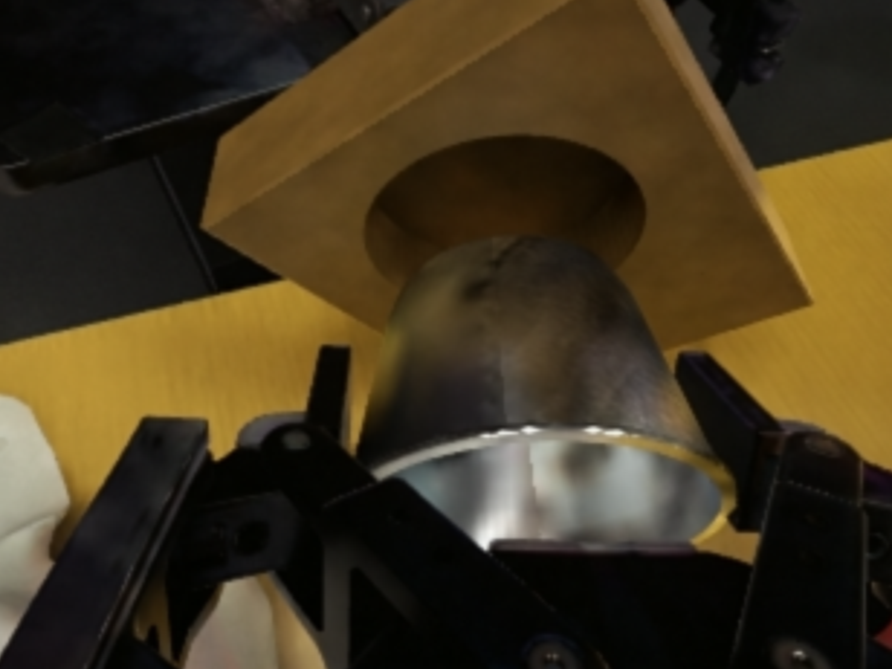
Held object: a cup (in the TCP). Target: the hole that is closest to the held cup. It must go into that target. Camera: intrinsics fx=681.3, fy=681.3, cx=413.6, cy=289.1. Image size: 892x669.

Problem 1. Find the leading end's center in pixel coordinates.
(507, 307)

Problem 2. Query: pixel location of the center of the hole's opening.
(502, 237)

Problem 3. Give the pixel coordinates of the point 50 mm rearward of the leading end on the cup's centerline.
(527, 495)

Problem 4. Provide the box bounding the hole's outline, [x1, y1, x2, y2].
[363, 135, 645, 311]

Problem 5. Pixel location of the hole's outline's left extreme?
(366, 252)

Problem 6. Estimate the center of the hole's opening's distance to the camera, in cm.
16.9 cm

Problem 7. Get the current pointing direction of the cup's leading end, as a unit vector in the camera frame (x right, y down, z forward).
[0.00, -0.78, 0.63]

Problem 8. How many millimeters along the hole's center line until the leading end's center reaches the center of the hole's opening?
10.1 mm

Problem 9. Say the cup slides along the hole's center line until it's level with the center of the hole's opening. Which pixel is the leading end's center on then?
(504, 275)

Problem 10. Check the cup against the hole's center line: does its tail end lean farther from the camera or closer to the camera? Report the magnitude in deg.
Closer, 5 degrees

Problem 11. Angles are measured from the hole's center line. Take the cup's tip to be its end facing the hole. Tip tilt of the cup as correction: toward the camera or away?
As correction, the tip should be tilted 5° toward the camera.

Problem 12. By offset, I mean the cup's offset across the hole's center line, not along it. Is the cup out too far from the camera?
Yes
